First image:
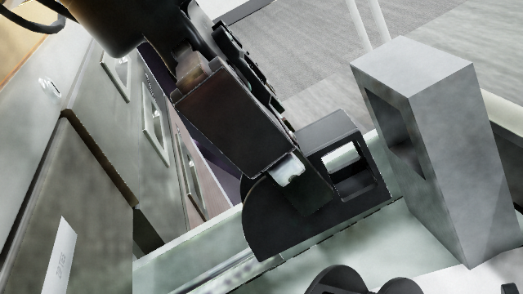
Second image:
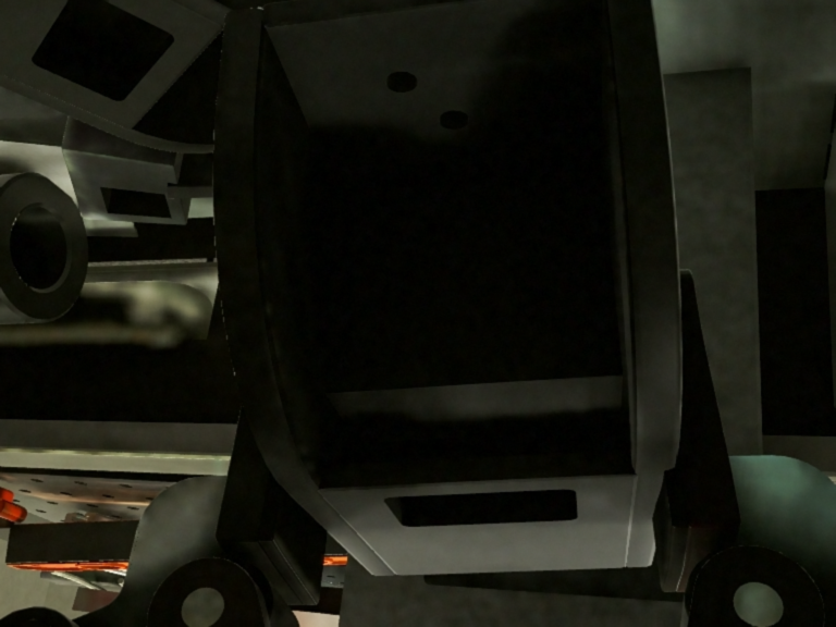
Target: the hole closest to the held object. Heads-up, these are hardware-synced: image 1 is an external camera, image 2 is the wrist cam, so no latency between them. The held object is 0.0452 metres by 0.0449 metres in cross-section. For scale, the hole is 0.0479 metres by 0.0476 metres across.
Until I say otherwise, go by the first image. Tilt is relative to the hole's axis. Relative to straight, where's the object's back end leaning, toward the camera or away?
It's leaning away from the camera.
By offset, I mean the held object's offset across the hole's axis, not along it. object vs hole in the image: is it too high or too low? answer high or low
low
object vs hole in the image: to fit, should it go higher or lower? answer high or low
high
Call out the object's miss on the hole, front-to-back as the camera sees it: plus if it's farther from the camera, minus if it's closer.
-6.1 mm
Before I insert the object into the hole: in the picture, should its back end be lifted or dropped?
Dropped
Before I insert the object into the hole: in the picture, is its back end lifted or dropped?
Lifted
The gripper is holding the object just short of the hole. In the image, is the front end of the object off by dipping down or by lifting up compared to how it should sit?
down
